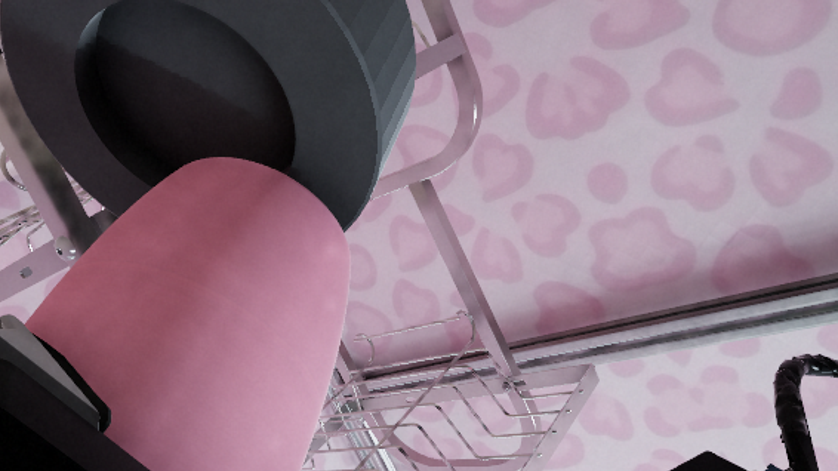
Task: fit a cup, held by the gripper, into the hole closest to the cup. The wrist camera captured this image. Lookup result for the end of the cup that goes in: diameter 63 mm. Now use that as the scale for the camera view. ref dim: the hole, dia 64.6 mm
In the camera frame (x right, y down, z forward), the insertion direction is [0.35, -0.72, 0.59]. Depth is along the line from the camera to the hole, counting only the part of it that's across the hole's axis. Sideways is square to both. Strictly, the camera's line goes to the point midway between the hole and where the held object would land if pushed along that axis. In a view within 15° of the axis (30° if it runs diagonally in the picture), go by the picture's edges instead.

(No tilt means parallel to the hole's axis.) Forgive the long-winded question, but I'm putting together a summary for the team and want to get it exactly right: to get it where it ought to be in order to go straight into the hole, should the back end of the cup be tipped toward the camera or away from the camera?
Toward

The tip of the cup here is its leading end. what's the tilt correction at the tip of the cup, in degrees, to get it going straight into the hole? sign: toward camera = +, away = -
-4°

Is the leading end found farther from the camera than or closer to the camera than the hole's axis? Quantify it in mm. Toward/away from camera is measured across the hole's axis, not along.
17.2 mm farther

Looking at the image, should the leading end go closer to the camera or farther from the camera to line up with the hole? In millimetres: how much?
17.2 mm closer

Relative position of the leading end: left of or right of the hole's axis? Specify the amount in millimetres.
35.1 mm right

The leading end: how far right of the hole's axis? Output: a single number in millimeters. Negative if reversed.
35.1

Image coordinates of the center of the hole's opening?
[182, 114]

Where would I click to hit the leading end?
[259, 229]

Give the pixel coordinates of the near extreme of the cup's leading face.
[300, 179]

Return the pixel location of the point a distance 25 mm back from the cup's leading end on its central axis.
[223, 293]

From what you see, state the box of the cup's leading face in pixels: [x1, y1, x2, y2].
[173, 154, 349, 294]

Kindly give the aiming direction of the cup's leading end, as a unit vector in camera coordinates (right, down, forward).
[0.38, -0.76, 0.53]

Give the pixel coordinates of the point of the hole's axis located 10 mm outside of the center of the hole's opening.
[166, 136]

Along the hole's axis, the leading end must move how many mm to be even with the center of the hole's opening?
3.6 mm

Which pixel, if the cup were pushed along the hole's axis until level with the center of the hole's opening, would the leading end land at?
[263, 222]

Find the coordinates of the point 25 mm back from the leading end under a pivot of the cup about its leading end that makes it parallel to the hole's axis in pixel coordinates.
[225, 290]
